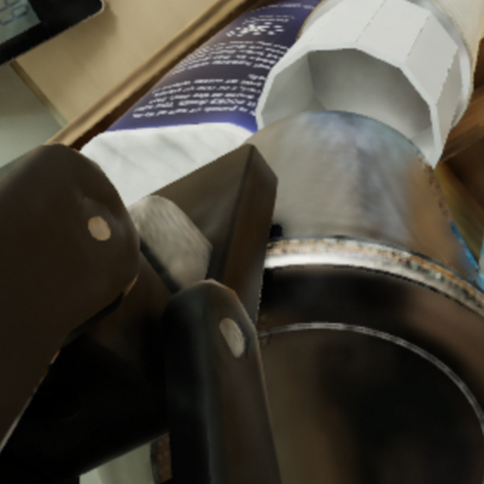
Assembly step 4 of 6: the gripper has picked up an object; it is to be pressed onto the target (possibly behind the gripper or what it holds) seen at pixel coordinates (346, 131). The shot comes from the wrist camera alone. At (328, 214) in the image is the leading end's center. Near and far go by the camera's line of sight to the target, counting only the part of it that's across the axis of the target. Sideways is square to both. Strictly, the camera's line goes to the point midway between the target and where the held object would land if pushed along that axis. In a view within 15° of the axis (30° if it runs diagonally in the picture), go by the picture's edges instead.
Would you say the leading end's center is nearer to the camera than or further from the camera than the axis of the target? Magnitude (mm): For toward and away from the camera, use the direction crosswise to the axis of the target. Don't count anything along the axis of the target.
11.2 mm further

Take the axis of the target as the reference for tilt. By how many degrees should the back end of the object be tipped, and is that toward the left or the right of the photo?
13°, toward the left.

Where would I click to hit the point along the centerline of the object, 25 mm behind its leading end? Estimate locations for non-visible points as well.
(326, 291)

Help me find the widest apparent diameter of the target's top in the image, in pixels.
189

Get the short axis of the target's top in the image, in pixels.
163

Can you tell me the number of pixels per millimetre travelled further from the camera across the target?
4.0

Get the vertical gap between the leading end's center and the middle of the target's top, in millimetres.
13.8

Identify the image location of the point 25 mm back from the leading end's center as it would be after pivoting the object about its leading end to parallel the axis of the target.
(290, 287)

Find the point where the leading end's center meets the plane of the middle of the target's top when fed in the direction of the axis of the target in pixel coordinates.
(345, 181)
